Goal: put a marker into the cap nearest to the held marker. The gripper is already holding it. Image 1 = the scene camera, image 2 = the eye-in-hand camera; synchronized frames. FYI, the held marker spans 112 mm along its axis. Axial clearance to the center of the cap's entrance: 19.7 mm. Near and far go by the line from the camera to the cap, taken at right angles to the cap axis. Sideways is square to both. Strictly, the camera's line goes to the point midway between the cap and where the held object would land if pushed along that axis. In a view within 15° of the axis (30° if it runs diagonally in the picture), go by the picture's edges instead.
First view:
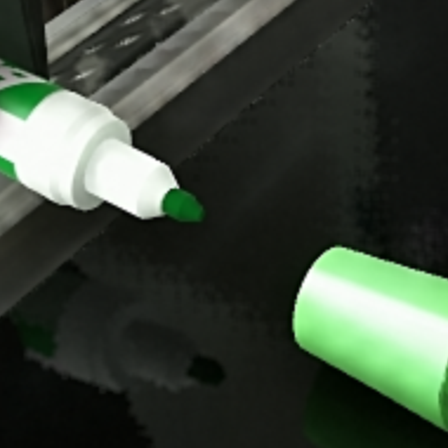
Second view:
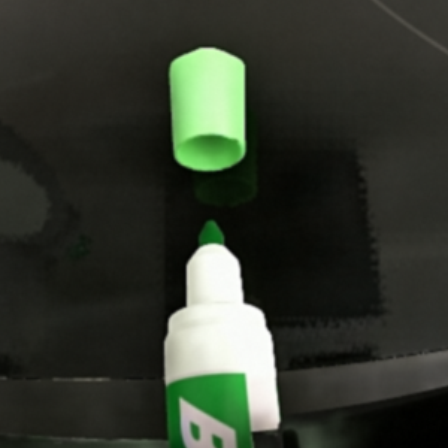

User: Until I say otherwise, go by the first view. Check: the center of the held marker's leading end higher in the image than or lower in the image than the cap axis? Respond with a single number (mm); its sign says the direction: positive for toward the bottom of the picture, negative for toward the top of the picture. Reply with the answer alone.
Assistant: -4.2
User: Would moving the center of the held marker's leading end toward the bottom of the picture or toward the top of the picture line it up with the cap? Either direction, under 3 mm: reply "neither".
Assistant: down
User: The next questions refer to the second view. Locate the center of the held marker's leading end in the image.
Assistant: (210, 222)
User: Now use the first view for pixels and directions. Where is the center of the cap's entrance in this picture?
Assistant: (323, 298)
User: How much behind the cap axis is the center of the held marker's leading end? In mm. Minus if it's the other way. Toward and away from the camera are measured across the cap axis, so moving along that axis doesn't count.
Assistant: -6.3
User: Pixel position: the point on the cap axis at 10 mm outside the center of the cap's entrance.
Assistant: (265, 272)
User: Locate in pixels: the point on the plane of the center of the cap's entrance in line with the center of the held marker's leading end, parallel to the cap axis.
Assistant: (315, 262)
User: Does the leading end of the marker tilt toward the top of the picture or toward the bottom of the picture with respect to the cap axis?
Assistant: down
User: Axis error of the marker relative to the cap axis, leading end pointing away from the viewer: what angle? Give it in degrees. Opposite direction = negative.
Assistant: 8
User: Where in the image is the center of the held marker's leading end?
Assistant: (202, 216)
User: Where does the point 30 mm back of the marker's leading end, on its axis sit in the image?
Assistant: (50, 139)
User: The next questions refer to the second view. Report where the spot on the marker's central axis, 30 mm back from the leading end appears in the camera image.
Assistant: (221, 384)
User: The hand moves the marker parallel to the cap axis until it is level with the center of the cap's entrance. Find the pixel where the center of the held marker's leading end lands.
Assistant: (206, 134)
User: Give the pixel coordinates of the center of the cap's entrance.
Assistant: (209, 153)
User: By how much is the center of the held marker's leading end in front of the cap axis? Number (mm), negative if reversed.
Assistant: 7.5
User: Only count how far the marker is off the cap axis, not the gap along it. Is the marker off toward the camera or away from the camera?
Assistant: toward the camera
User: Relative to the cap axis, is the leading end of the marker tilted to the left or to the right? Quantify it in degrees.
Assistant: 0 deg
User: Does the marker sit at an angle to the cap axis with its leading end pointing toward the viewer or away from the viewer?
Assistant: away
